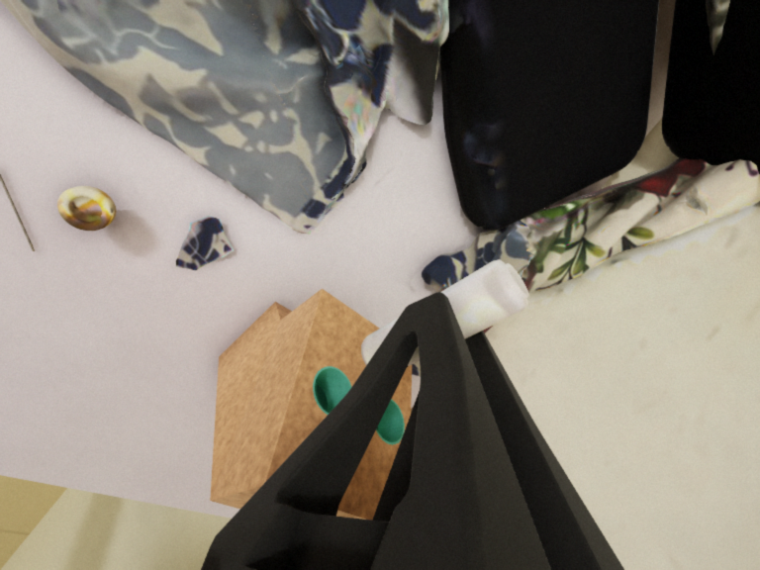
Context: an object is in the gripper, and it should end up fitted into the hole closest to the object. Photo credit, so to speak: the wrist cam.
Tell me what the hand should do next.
Shift the object 5 mm down in the image. Then slide it straight in.
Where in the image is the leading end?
(373, 358)
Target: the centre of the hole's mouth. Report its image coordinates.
(333, 390)
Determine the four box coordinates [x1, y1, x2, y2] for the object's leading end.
[358, 339, 387, 377]
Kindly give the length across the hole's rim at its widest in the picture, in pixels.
48 px
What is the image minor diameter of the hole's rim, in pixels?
35 px
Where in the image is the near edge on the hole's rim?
(317, 399)
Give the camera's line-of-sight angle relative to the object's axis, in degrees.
52.1 degrees
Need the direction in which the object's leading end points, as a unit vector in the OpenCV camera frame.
[-0.71, 0.49, 0.51]
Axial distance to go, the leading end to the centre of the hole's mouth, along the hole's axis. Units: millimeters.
27 mm
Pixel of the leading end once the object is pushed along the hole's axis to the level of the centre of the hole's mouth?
(328, 381)
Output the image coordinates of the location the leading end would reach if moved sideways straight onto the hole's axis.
(379, 369)
